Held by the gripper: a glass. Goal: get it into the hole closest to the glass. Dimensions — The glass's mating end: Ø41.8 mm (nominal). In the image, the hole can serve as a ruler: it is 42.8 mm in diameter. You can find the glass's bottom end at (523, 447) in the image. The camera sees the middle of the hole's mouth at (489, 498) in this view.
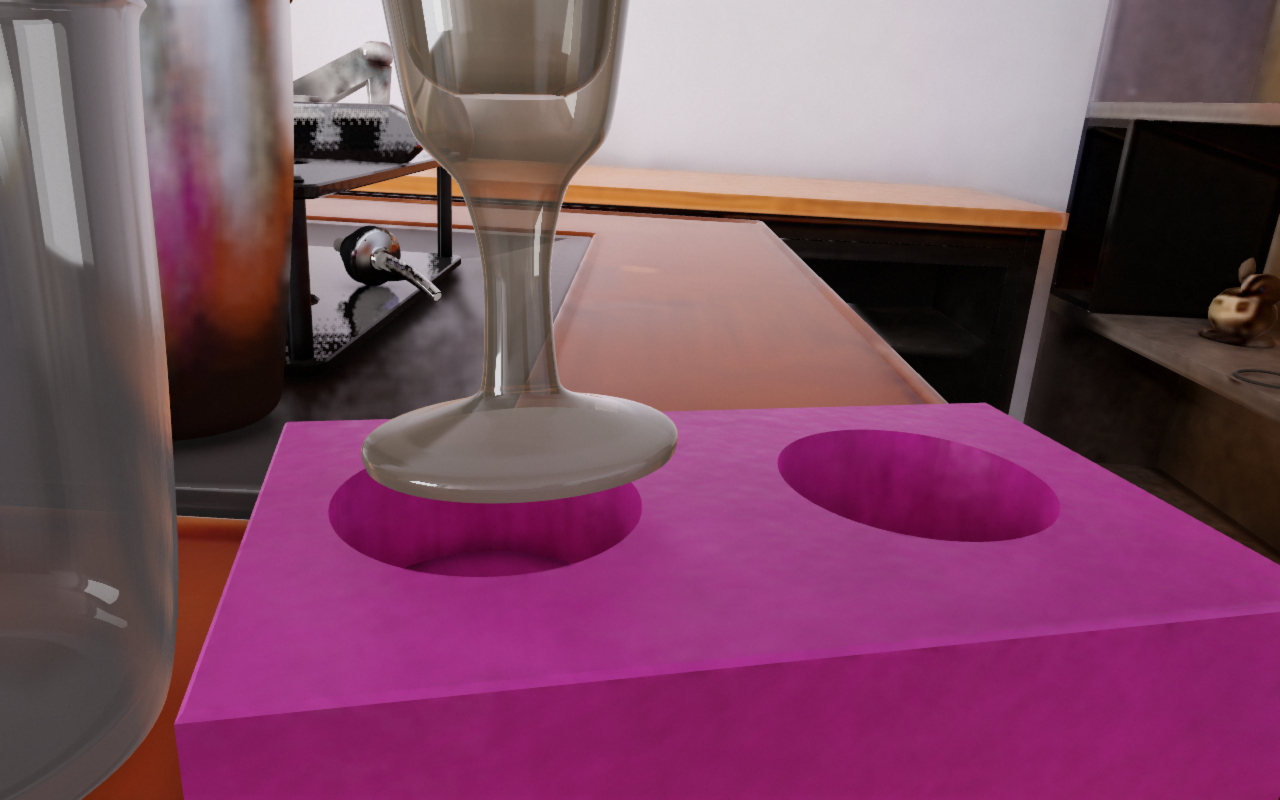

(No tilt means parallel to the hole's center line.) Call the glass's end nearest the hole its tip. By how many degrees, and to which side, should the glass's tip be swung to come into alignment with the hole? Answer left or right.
4 degrees, left
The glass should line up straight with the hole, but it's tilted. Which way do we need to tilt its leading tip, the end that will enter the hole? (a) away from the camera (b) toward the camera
a
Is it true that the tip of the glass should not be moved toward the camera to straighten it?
Yes
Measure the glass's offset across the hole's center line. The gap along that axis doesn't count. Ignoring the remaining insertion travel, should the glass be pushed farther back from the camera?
Yes.
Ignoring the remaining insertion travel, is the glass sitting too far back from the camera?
No.
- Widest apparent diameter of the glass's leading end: 315 px
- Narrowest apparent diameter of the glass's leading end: 96 px
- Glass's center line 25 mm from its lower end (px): (513, 261)
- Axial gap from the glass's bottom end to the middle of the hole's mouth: 9 mm
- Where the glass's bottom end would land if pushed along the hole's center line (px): (522, 506)
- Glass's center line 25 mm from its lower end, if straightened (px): (526, 263)
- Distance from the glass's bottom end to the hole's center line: 5 mm
